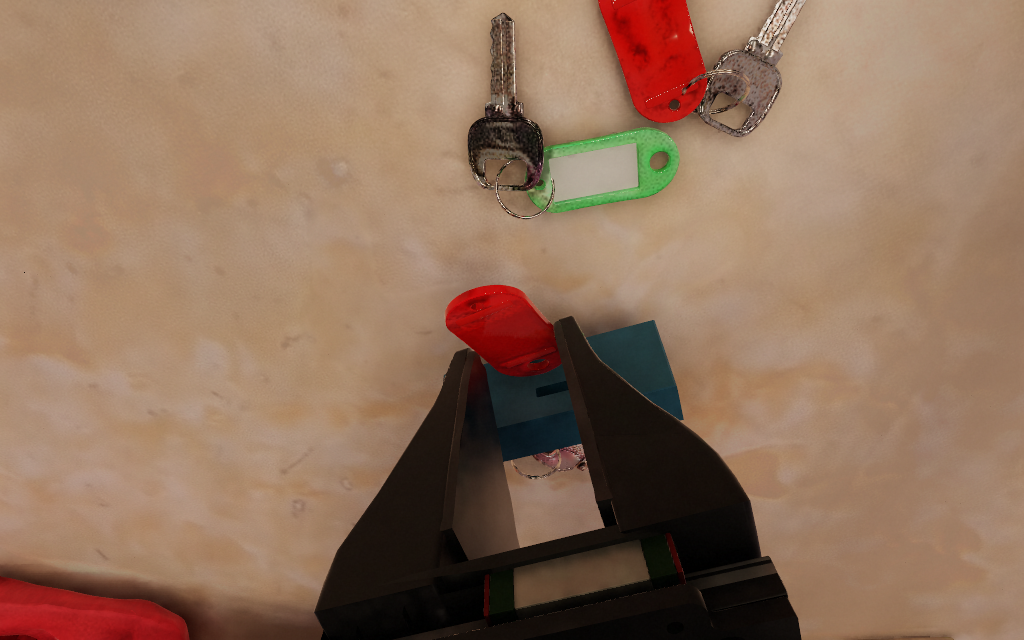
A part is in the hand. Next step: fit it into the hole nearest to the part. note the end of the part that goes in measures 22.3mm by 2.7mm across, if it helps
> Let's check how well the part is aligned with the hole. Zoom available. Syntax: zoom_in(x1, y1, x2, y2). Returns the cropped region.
zoom_in(410, 140, 730, 460)
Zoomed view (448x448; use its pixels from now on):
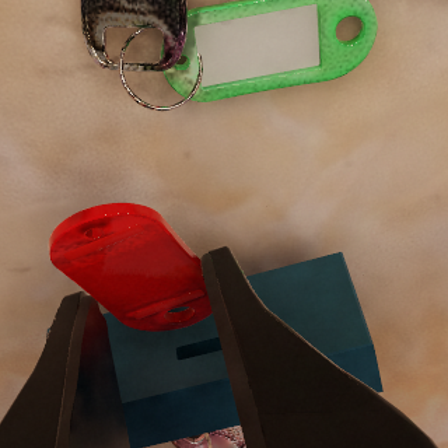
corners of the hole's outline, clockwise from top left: [175, 347], [277, 322], [281, 335], [177, 361]
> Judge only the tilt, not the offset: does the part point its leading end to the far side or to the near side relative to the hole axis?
far side
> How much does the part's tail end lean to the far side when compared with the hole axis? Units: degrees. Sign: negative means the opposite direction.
-15.7
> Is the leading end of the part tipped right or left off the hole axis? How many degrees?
right, 11.9 deg
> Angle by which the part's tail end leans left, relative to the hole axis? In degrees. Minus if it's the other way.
11.9
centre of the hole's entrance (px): [227, 341]
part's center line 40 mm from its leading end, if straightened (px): [132, 180]
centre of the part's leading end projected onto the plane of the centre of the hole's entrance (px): [200, 348]
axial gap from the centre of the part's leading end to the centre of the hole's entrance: 9.4 mm
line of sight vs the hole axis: 42.5 deg
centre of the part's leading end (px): [189, 320]
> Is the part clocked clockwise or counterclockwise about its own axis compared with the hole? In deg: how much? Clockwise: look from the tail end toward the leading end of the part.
clockwise, 0.3 deg
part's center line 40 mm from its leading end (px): [105, 239]
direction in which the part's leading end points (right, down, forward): [0.42, 0.43, 0.80]
